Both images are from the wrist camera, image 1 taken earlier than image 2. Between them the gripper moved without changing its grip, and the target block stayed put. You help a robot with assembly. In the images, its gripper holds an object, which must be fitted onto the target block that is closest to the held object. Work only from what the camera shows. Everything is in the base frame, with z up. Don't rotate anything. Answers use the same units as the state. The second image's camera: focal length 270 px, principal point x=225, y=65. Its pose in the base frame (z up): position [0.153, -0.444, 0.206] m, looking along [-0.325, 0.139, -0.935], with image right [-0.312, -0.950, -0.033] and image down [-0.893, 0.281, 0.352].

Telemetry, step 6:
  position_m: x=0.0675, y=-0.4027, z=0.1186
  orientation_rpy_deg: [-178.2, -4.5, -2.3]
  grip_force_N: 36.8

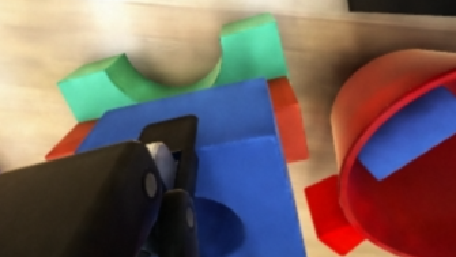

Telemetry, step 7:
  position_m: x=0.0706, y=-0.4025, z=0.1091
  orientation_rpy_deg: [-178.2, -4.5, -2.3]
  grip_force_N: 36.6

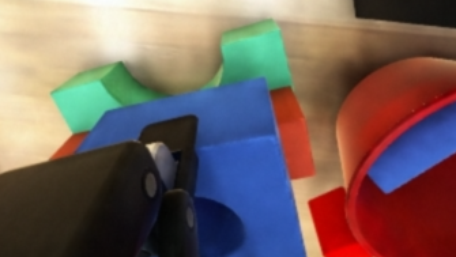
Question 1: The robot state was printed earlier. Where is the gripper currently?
x=0.0706, y=-0.4025, z=0.1091
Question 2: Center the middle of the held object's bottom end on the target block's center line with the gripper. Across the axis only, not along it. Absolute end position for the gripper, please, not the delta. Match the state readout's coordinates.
x=0.0598, y=-0.3788, z=0.1091
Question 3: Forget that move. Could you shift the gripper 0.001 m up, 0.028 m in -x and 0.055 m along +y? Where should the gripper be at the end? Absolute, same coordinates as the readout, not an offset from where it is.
x=0.0426, y=-0.3475, z=0.1101
